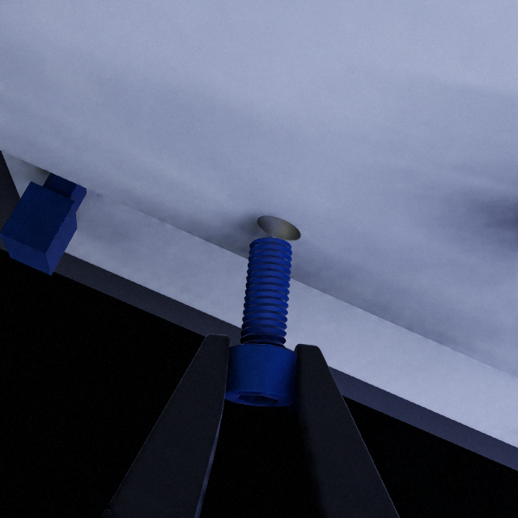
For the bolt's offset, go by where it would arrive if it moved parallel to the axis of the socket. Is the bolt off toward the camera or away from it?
toward

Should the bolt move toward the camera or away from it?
away

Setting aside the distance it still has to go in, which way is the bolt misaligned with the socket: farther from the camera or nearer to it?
Nearer

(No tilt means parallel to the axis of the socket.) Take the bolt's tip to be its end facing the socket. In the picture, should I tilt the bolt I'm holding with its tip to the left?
No

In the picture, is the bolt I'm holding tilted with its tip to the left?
Yes

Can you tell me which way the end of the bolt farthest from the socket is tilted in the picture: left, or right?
Right

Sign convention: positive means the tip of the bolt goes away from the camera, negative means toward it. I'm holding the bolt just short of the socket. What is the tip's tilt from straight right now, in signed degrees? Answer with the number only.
3

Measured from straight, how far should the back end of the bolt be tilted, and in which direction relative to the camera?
3°, away from the camera

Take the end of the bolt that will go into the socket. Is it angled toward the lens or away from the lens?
Away from the lens
